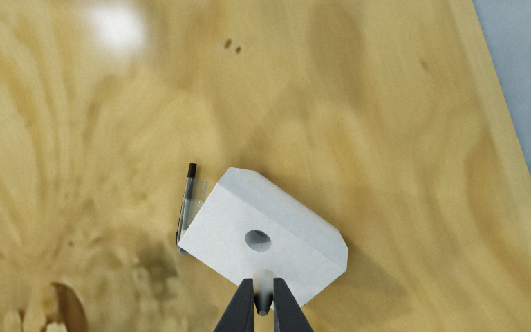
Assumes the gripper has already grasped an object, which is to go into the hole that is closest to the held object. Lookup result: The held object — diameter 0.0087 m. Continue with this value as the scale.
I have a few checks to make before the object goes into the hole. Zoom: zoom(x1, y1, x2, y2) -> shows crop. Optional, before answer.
zoom(210, 212, 330, 332)
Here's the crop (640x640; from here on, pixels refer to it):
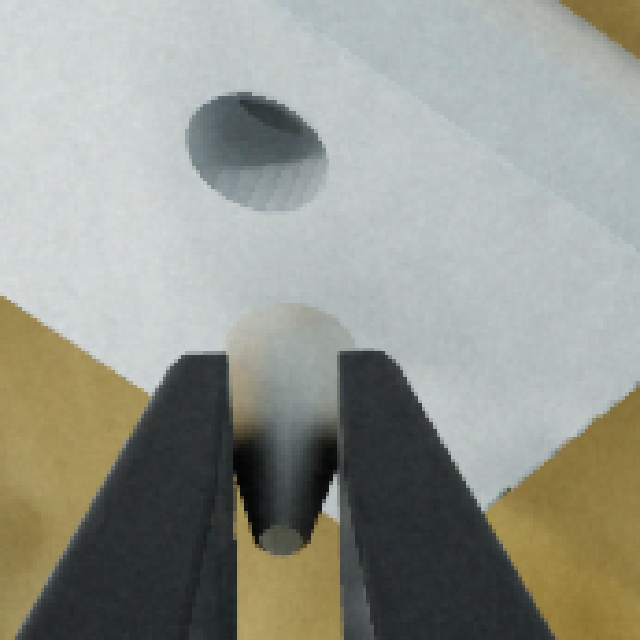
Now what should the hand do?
Swing the object's back end 12° to the left and 8° further from the camera, pivoting on its leading end. Shift the object 7 mm to the left and 2 mm nearer to the camera. Then guide it straight in.
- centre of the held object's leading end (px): [289, 356]
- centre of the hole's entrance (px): [256, 154]
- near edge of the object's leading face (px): [309, 305]
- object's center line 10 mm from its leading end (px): [284, 478]
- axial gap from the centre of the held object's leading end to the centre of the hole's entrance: 13 mm
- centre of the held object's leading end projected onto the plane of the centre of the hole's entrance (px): [342, 218]
